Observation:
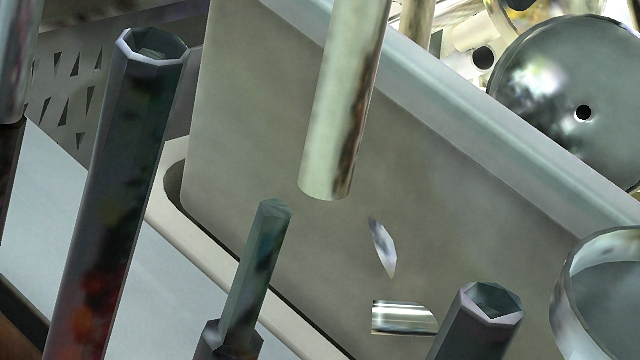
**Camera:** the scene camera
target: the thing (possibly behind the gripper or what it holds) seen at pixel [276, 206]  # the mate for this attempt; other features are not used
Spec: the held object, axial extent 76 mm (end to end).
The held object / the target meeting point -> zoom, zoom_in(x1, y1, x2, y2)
zoom_in(220, 90, 430, 300)
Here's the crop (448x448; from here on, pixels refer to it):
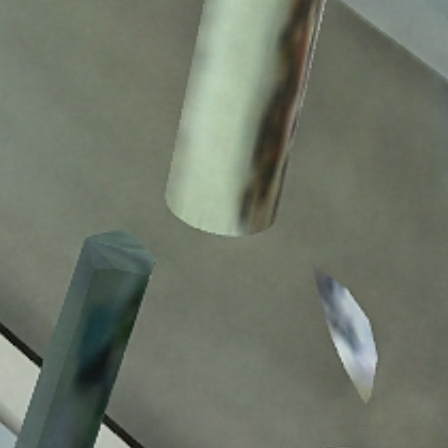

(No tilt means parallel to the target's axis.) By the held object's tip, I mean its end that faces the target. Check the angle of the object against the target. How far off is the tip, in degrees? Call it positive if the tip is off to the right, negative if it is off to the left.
+5°

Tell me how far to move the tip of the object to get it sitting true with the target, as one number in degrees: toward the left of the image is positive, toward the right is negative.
5°

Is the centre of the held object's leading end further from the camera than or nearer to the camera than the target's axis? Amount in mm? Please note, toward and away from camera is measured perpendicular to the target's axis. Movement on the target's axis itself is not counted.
nearer, 2.2 mm

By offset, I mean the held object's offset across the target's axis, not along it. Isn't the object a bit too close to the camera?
Yes

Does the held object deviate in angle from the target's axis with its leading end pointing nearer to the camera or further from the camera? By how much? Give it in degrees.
nearer, 1 degree

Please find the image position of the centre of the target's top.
(119, 248)

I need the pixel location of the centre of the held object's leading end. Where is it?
(221, 204)

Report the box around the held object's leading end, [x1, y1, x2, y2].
[165, 174, 277, 235]

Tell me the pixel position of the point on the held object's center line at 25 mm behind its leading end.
(264, 4)

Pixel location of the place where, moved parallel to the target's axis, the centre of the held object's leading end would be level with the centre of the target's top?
(196, 283)

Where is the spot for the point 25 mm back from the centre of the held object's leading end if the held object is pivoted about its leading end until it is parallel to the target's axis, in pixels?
(281, 11)

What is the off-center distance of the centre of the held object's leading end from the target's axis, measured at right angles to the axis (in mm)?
9.5 mm
